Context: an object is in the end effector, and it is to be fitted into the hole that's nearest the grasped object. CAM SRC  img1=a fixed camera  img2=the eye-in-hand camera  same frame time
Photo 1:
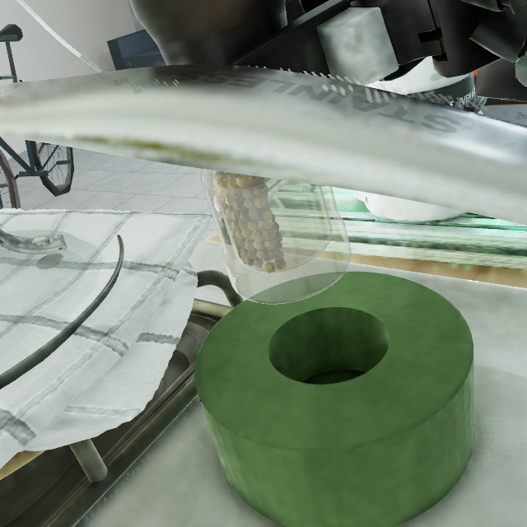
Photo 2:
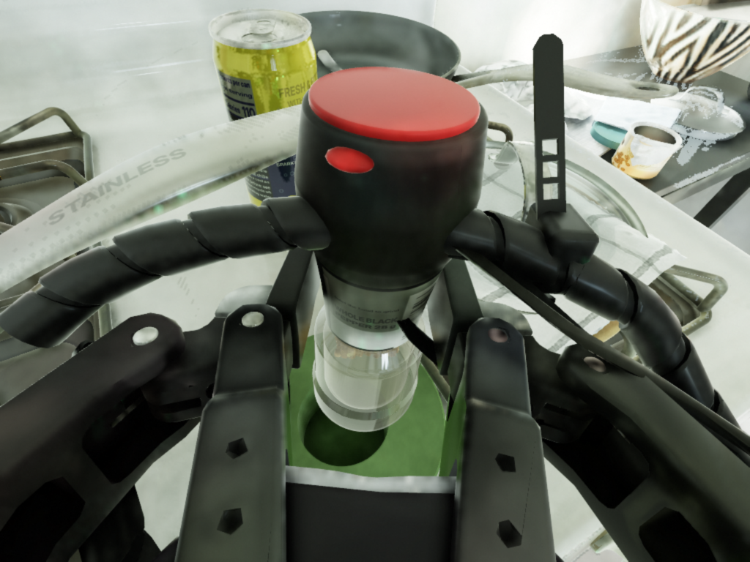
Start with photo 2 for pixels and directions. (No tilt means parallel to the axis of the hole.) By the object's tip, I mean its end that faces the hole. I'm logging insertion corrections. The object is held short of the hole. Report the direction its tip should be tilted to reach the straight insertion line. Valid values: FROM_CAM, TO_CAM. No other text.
FROM_CAM
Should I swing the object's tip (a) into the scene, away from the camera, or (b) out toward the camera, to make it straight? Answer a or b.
a
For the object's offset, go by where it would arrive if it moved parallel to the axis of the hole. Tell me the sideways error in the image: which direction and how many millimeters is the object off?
Right, 9.0 mm
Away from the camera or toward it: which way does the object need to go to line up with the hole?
toward
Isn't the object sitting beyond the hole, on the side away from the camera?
Yes
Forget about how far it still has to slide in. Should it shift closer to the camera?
Yes
